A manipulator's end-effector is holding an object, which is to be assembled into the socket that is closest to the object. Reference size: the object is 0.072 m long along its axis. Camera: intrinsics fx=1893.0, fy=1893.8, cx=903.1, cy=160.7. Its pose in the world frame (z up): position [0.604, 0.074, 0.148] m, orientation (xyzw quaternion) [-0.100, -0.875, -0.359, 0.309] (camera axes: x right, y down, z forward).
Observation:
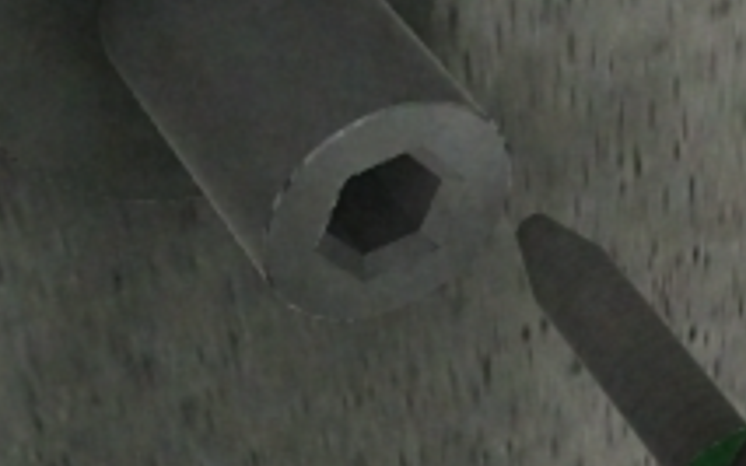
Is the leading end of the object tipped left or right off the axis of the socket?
Right
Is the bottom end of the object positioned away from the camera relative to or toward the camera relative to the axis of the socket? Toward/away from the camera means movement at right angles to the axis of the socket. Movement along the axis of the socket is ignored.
Away
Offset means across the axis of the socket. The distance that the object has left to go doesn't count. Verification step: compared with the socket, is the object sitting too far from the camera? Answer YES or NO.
YES
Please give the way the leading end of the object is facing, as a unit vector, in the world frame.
[-0.03, -0.01, -1.00]
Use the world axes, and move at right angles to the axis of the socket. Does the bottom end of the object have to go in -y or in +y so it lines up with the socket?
-y
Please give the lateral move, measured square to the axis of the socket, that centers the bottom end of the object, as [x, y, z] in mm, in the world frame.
[8.8, -0.6, 0.0]
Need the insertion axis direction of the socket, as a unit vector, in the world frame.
[0.00, 0.00, -1.00]
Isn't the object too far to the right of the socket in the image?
Yes
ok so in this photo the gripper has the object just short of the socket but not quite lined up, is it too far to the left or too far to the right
too far to the right
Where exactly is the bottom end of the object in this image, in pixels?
[531, 226]
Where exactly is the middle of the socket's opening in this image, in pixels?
[392, 215]
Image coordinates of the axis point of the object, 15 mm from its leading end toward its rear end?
[624, 344]
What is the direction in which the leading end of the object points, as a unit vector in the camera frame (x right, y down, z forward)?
[-0.59, -0.59, 0.55]
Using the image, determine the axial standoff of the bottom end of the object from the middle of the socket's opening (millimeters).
7.0
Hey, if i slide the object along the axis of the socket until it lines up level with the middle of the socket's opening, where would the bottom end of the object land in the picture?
[489, 177]
